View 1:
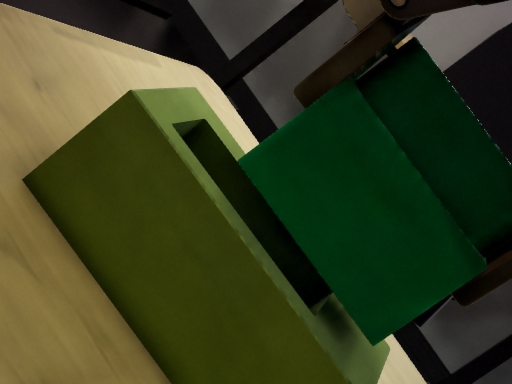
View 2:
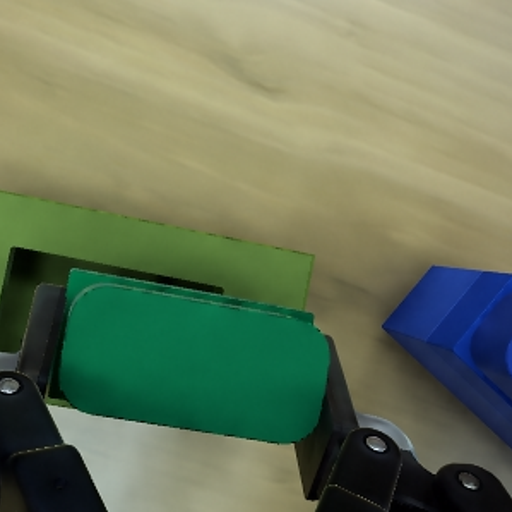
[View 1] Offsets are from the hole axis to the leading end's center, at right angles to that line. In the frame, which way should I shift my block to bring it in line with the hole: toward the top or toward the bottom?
top

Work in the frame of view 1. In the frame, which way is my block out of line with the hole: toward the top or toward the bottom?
bottom

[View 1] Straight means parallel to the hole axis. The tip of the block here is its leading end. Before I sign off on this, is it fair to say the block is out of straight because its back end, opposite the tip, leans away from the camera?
Yes
